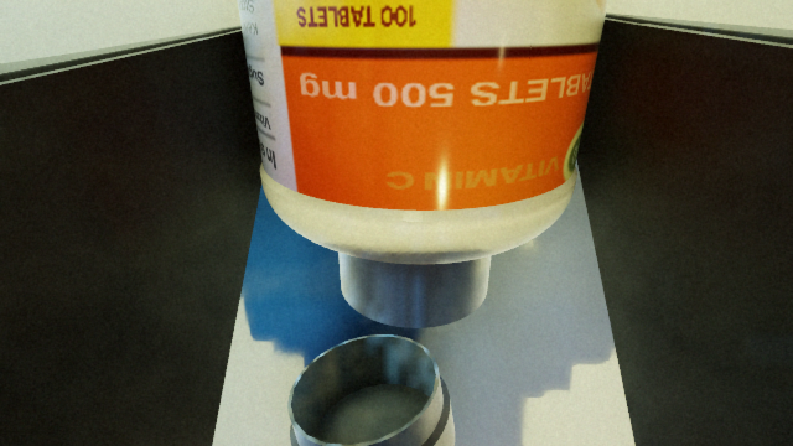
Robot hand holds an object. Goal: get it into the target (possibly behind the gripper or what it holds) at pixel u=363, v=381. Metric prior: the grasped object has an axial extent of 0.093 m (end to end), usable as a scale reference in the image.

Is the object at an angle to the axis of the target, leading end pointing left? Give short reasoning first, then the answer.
Leading end at (413, 279)
50 mm back along its center line: (418, 28)
If it were straight, that would be at (370, 34)
The difference has a component of 43.2 px right
At about 5.74 px/mm, that's 43.2 / 5.74 = 7.5 mm
Its back end leans asin(7.5 / 50) = 9° that way, so its leading end points left
=> yes

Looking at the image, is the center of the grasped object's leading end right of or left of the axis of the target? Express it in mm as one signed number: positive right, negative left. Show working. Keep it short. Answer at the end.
Leading end at (413, 279), target at (363, 381)
Gap along the axis ≈ 24.2 mm
Pushed straight in, it lands at (429, 367)
Its miss has a component of 67.1 px right
Scale that way ≈ 4.17 px/mm
Offset = 67.1 / 4.17 = 16.1 mm
=> 16.1

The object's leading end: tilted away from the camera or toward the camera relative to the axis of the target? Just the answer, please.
away

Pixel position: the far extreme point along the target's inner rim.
(359, 338)

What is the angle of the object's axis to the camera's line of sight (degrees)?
56°

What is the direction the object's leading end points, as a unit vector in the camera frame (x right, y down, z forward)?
[0.00, 0.90, 0.44]

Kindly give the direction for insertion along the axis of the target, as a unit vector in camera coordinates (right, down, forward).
[0.17, 0.92, 0.34]

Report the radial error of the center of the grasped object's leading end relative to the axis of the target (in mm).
16.1 mm
